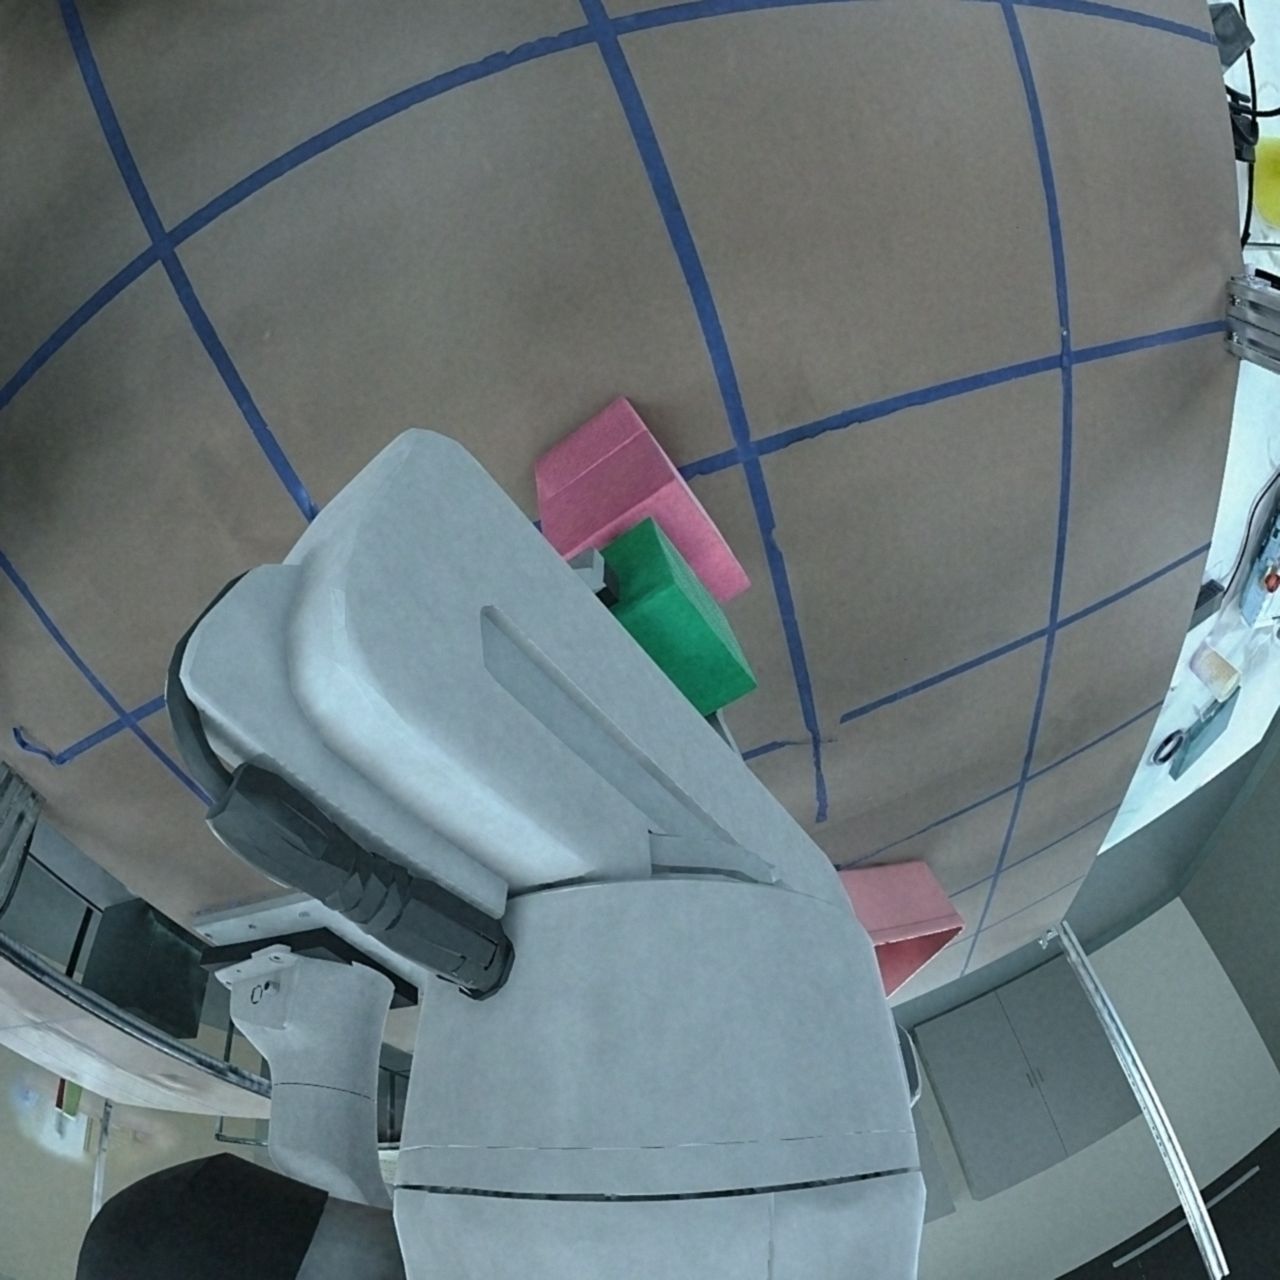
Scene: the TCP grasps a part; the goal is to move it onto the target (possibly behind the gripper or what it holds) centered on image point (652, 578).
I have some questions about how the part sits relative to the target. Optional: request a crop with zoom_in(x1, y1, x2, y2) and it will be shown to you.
zoom_in(380, 370, 830, 820)
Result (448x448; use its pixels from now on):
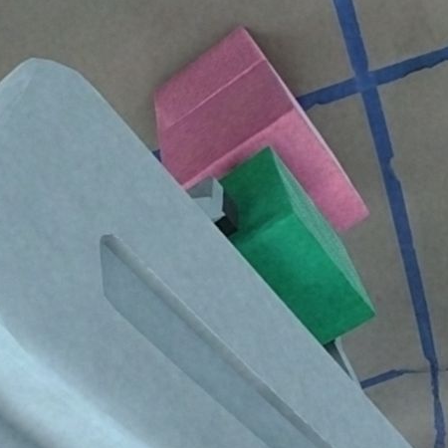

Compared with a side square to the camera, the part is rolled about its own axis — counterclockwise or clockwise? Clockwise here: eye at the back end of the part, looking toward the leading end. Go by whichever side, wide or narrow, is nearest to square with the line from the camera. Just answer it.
Counterclockwise

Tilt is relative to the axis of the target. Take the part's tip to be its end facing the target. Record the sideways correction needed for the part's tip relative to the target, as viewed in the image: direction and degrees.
Left, 2.6°

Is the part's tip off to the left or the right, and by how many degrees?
The right, 2.6°

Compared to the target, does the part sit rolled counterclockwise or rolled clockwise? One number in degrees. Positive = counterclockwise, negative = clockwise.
1.1

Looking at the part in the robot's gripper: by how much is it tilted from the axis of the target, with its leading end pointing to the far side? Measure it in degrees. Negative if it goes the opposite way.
5.5

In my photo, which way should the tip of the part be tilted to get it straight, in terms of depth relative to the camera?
Toward the camera

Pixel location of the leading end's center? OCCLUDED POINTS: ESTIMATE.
(248, 231)

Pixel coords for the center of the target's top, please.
(271, 207)

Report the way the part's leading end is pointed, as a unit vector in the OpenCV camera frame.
[-0.09, -0.53, 0.84]

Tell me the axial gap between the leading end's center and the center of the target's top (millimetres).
12

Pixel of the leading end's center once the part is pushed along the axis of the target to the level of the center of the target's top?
(244, 214)
